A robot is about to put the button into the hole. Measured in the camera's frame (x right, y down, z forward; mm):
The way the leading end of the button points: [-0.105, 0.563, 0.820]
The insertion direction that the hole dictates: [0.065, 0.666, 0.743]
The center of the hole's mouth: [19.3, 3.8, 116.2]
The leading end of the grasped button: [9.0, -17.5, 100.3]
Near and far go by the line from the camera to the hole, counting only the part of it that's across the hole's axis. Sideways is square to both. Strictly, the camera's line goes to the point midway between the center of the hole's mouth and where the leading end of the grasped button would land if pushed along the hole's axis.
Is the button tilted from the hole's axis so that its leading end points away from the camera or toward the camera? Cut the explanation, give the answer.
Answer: Away
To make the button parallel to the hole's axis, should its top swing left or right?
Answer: Left
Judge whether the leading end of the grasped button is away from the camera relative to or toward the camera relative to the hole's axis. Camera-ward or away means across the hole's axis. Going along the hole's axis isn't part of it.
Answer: Away
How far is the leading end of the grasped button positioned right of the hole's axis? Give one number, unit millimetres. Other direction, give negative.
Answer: -9.2
